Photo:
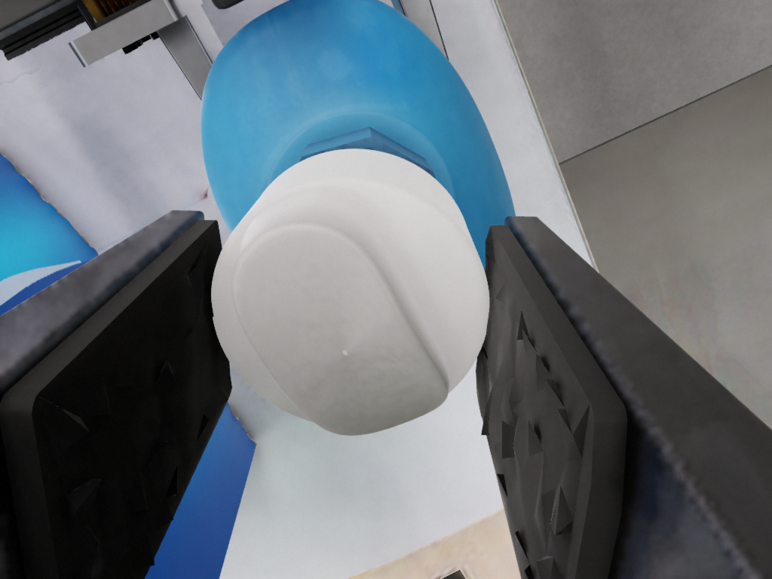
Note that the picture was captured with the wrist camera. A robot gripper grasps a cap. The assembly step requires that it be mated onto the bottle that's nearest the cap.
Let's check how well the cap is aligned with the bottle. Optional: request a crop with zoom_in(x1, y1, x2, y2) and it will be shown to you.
zoom_in(200, 110, 530, 440)
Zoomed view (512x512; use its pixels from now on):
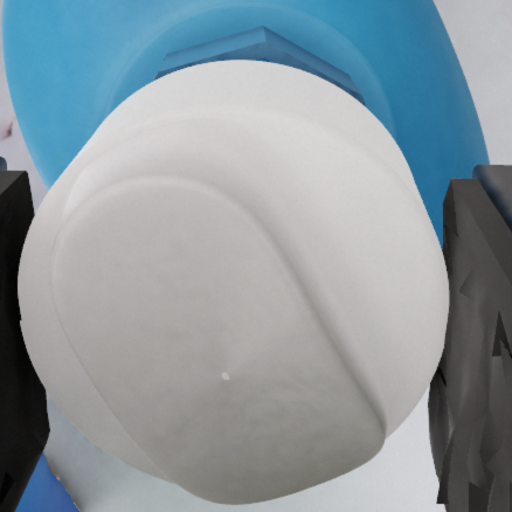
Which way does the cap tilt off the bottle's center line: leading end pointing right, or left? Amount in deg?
3° right
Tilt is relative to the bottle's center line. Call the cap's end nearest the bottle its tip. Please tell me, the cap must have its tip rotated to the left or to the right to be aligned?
To the left.
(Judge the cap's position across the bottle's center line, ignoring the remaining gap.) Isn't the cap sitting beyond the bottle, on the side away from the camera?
Yes
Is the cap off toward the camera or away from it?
away
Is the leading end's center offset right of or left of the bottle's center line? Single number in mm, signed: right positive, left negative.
-0.6
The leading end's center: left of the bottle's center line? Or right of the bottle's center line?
Left
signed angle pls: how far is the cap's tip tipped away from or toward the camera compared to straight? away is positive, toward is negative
-4°
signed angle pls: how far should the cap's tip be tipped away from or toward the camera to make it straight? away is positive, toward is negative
+4°
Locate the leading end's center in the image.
x=244, y=237
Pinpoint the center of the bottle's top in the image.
x=249, y=184
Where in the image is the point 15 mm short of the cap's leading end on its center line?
x=233, y=312
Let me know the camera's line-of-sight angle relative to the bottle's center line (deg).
15
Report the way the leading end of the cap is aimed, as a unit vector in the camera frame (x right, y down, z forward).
[0.01, -0.42, 0.91]
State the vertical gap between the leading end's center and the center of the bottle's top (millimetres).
7.8
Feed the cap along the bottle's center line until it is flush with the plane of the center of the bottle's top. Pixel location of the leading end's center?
x=243, y=211
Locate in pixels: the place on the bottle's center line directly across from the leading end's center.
x=250, y=207
